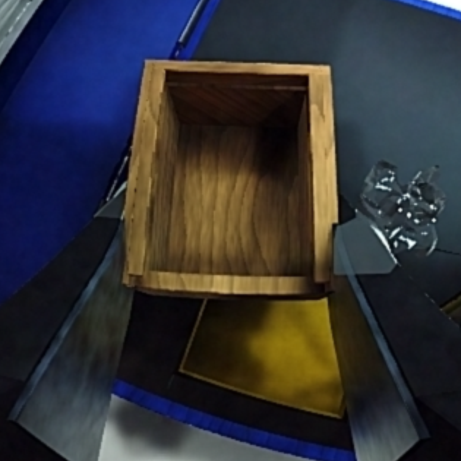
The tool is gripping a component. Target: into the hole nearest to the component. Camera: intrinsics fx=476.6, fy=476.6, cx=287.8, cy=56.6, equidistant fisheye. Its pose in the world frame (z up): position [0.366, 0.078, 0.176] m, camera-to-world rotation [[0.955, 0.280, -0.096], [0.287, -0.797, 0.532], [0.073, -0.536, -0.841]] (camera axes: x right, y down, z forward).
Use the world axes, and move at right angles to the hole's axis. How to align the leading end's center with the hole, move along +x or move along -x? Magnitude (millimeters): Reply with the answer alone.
+x, 24 mm

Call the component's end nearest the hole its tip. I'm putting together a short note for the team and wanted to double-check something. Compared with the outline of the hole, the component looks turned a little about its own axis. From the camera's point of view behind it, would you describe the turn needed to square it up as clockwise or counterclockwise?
Clockwise

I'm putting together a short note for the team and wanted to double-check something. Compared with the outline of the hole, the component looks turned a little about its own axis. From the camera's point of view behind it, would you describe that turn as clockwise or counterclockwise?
Counterclockwise

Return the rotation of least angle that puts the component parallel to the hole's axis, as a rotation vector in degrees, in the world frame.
[0, 0, 0]

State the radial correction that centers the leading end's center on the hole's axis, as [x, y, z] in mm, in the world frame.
[23.5, -23.3, 0.0]

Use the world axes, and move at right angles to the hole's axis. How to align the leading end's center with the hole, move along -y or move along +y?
-y

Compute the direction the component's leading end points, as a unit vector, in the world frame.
[0.00, 0.01, -1.00]

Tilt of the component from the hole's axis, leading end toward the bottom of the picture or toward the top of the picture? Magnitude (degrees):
0°

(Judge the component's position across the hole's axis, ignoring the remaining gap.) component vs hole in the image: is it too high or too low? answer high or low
high

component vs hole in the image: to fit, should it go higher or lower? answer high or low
low

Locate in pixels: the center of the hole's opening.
[289, 309]

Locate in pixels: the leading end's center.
[235, 205]

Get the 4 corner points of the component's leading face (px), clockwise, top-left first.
[165, 116], [314, 121], [319, 300], [149, 294]

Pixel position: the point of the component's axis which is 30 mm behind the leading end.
[232, 173]

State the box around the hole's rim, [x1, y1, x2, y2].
[173, 194, 395, 423]

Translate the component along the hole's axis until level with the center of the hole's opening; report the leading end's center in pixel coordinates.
[236, 212]

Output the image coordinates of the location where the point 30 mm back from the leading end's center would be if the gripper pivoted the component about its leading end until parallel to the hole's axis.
[232, 172]

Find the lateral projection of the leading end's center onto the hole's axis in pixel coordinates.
[291, 308]
